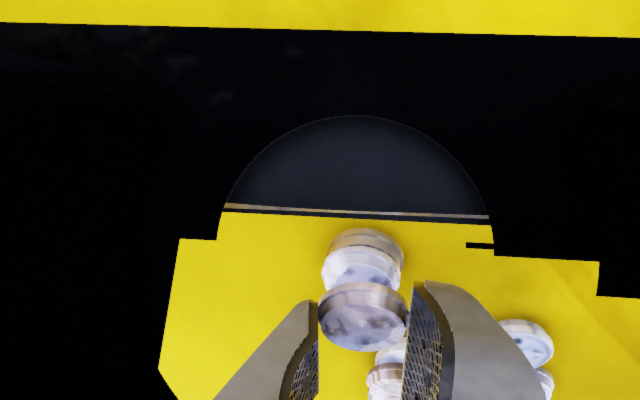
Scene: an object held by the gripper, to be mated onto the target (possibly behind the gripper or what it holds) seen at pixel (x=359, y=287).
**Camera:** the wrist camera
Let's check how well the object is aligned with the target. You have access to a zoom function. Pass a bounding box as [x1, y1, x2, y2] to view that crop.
[250, 150, 460, 360]
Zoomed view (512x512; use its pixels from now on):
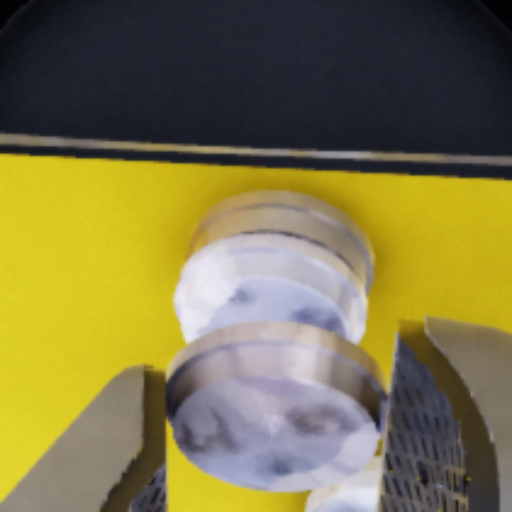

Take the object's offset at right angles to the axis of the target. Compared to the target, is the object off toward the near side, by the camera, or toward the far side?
Toward the near side, 12.2 mm.

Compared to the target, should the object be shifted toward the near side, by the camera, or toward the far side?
Toward the far side, 12.2 mm.

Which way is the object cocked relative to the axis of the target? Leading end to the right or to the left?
Left

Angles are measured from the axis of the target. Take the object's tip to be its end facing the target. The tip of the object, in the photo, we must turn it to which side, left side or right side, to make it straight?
right

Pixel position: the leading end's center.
(276, 388)

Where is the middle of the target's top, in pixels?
(266, 334)

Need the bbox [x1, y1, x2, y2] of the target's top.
[181, 274, 354, 387]

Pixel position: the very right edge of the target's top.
(355, 345)

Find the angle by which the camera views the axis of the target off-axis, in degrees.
51

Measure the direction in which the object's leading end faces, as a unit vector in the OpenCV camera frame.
[0.10, -0.67, 0.73]

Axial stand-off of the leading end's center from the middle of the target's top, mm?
17.6 mm

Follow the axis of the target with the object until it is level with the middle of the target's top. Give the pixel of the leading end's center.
(288, 275)

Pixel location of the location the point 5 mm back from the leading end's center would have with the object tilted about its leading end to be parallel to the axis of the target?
(272, 424)

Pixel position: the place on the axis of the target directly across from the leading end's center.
(253, 446)
